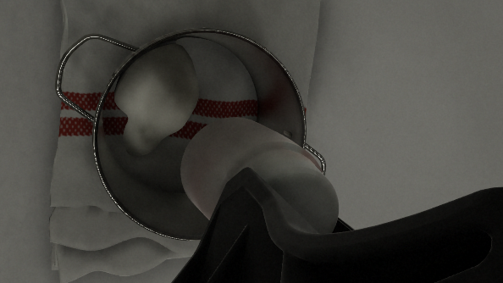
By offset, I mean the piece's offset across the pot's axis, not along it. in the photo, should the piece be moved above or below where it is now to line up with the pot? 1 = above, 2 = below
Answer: 1
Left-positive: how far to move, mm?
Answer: 10.4 mm
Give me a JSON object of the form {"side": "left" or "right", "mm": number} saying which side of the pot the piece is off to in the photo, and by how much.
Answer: {"side": "right", "mm": 10.4}
